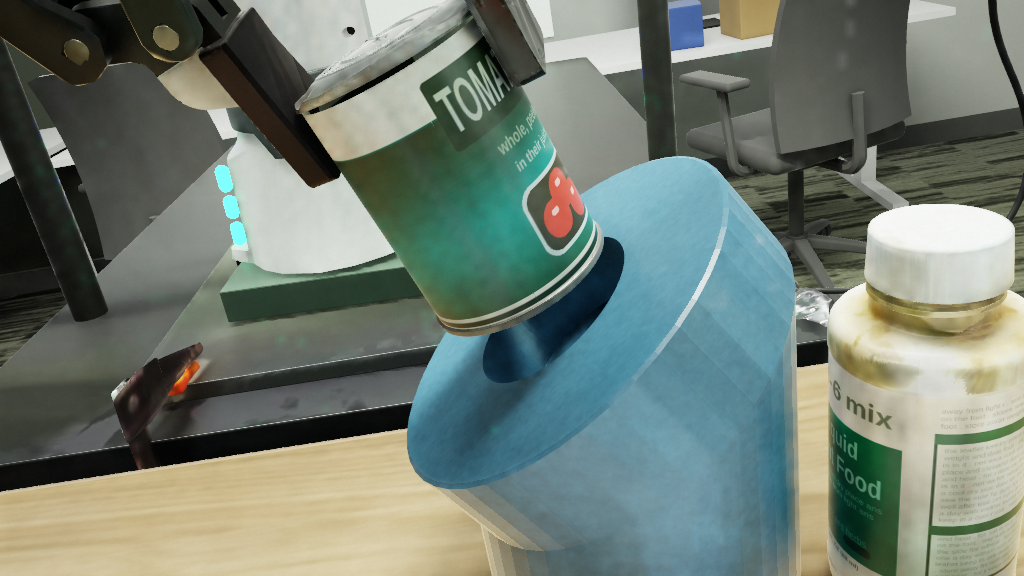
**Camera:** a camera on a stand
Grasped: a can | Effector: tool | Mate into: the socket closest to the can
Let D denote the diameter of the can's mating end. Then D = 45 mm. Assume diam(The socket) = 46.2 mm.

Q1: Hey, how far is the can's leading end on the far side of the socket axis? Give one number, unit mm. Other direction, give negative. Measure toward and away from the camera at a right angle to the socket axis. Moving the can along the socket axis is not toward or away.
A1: 0.8
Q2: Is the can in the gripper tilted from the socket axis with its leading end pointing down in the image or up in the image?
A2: down
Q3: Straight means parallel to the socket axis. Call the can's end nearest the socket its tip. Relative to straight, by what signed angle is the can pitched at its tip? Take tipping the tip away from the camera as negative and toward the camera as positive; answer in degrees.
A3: -4.4°
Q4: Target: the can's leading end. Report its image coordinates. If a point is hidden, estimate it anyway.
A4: (519, 276)
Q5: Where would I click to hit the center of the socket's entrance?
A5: (550, 307)
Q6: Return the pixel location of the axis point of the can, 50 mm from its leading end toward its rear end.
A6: (411, 95)
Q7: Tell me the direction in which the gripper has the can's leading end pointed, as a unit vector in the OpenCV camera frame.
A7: [0.47, 0.78, 0.42]
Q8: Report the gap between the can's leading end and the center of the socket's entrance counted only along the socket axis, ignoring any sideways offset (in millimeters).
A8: 11.2 mm
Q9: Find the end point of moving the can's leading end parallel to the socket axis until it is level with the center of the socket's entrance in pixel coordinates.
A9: (550, 305)
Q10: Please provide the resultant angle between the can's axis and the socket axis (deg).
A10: 14.7°
